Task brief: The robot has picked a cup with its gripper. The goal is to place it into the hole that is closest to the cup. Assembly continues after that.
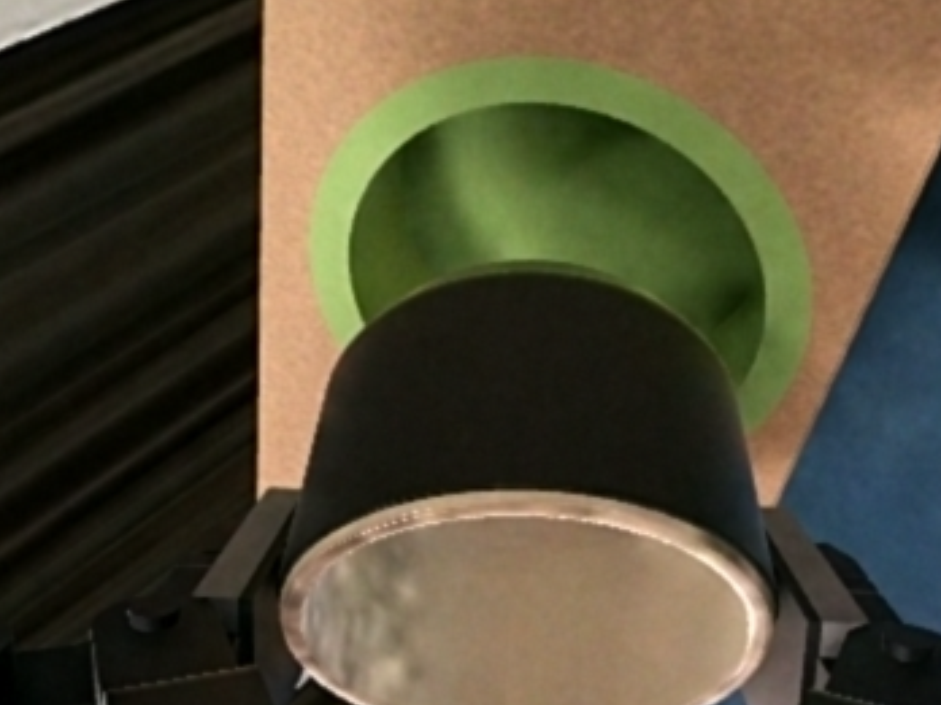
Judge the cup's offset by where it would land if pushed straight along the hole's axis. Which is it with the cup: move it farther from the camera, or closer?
Move it closer to the camera, 8.8 mm.
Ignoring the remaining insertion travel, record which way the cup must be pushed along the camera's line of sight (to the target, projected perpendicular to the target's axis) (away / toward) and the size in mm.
Toward, 8.8 mm
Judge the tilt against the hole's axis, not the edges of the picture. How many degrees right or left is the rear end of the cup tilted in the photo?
14° right.
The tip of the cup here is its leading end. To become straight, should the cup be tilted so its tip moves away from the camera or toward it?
It should be tilted so its tip moves away from the camera.
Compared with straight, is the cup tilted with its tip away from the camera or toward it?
It's tilted with its tip toward the camera.
